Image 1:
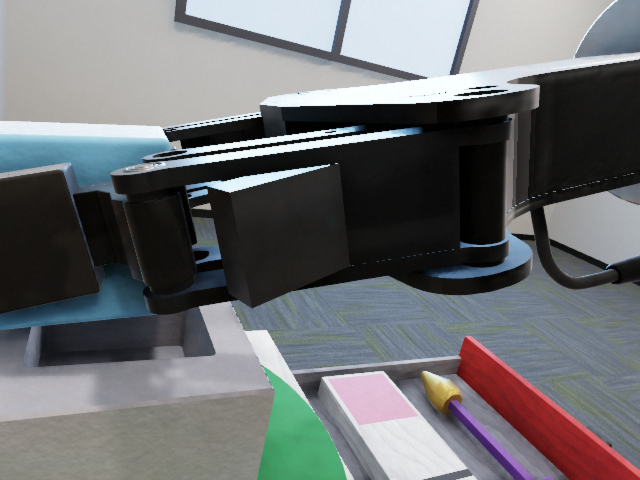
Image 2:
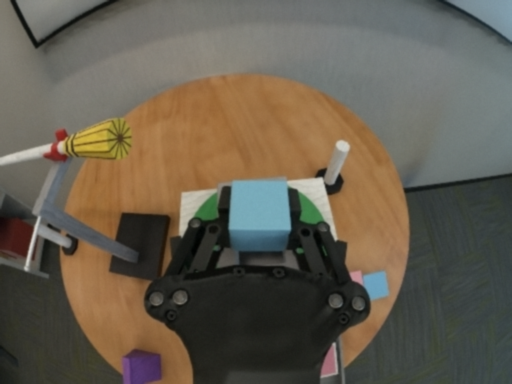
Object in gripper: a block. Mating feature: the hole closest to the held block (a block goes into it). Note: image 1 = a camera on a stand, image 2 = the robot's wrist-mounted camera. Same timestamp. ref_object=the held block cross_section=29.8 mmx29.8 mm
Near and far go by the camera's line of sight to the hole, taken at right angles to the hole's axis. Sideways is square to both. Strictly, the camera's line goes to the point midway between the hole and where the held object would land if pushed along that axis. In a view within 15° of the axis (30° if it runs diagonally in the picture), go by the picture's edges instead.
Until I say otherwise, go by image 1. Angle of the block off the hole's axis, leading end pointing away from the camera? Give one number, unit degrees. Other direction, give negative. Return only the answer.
-5

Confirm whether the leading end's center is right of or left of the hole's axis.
Left

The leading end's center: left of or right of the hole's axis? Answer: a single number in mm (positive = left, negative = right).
6.4

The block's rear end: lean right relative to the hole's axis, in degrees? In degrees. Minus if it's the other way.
-7

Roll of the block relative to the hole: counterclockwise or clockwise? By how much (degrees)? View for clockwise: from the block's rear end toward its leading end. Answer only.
Clockwise, 4 degrees

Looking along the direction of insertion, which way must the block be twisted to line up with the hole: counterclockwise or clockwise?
counterclockwise

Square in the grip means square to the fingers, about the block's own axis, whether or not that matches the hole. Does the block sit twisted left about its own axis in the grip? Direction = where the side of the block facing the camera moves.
No
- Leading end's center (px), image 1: x=89, y=289
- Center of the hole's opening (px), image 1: x=123, y=315
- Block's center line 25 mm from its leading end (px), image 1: x=77, y=157
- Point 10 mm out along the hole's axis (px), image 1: x=127, y=270
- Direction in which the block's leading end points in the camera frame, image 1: [-0.06, 0.96, 0.29]
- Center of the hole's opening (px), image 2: x=258, y=241
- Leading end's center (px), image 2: x=258, y=229
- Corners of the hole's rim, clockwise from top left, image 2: x=233, y=221, x=280, y=216, x=286, y=262, x=235, y=267
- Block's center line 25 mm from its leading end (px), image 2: x=259, y=207
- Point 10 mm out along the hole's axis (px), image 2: x=257, y=237
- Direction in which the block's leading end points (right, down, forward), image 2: [-0.01, 0.58, 0.81]
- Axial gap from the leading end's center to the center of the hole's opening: 5.7 mm
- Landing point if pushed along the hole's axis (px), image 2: x=258, y=231
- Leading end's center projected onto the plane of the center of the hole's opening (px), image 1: x=88, y=315

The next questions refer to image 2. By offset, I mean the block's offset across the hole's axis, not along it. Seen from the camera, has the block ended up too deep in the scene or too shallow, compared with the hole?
Too deep

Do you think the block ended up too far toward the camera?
No
